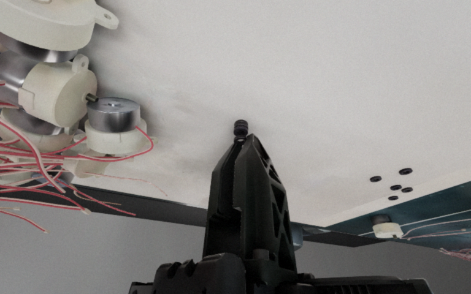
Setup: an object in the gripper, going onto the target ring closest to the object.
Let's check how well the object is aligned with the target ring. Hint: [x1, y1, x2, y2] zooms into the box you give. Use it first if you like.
[180, 100, 280, 200]
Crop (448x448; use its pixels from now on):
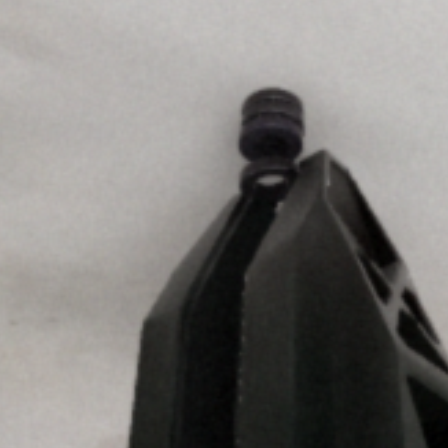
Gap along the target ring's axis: 1.4 mm
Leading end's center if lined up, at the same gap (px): [270, 154]
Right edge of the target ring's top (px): [303, 147]
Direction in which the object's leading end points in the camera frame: [-0.08, -0.83, 0.55]
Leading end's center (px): [270, 174]
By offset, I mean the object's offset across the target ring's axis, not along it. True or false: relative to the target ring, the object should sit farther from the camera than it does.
False
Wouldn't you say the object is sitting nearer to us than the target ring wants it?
No
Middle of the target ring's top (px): [270, 147]
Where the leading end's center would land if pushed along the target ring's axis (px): [270, 167]
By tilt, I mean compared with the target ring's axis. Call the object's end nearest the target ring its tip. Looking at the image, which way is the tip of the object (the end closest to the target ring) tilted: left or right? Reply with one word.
left
